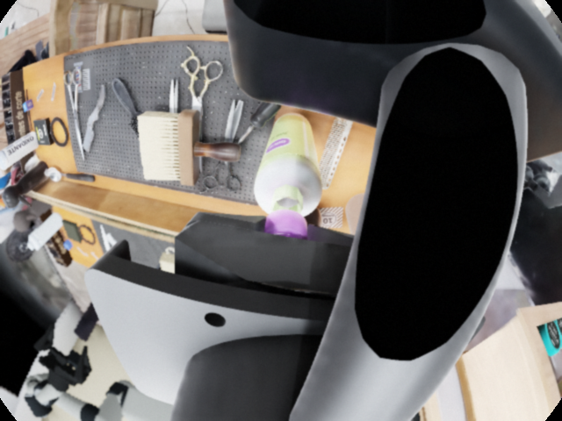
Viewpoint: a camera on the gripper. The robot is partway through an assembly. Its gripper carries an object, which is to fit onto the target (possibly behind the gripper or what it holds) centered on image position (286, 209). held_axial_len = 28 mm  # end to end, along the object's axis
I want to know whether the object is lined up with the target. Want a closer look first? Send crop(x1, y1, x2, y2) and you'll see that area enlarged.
crop(220, 180, 320, 280)
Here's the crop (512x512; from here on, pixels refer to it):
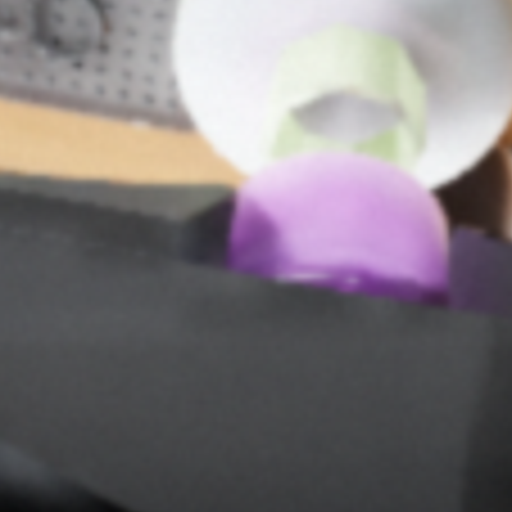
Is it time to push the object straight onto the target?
No. Swing the object's tail end 7° closer to the camera, pivoting on its leading end. Then slide it straight on.
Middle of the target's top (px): (342, 150)
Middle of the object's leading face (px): (335, 228)
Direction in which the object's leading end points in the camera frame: [0.06, -0.68, 0.73]
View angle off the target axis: 36°
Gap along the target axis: 15.9 mm
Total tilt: 7°
